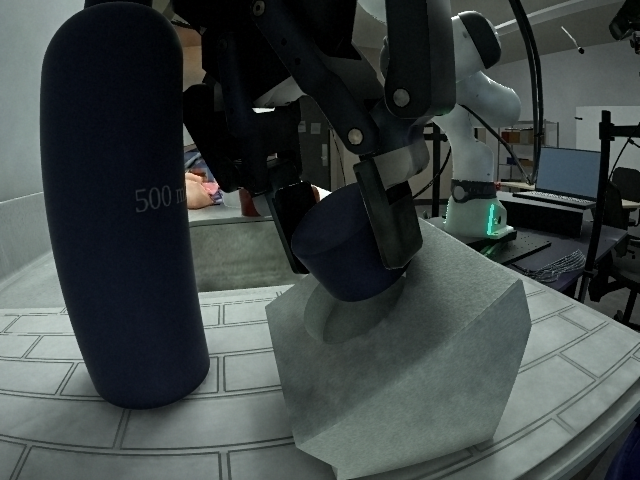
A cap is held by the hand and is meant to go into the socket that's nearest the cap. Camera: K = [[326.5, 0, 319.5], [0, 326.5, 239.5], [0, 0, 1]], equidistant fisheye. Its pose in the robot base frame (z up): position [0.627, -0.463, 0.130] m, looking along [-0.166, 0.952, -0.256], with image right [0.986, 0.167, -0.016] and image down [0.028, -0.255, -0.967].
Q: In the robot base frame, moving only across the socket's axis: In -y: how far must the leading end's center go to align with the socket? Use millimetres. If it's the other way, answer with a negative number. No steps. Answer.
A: 11.2

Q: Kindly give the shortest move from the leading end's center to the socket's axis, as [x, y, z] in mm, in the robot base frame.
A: [-7.1, -11.2, -8.7]

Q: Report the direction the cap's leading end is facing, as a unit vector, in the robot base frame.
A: [0.49, 0.37, -0.79]

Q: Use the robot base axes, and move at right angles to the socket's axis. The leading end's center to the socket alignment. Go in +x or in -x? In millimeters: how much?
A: -x, 7.1 mm

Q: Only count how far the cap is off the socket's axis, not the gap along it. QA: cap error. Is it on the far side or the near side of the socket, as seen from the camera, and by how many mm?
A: Far side, 8.5 mm

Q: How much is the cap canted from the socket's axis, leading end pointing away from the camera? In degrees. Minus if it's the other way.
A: 3

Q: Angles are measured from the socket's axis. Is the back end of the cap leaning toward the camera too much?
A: Yes

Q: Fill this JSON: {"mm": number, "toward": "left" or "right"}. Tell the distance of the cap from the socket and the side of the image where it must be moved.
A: {"mm": 13.4, "toward": "left"}

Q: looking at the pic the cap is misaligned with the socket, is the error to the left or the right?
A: to the right
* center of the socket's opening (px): (351, 293)
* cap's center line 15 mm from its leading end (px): (351, 237)
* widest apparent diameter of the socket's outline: 117 px
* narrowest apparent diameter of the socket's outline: 70 px
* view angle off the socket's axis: 54°
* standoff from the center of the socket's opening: 1.5 mm
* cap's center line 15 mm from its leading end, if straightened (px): (351, 236)
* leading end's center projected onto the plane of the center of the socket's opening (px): (370, 264)
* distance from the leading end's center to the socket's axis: 15.9 mm
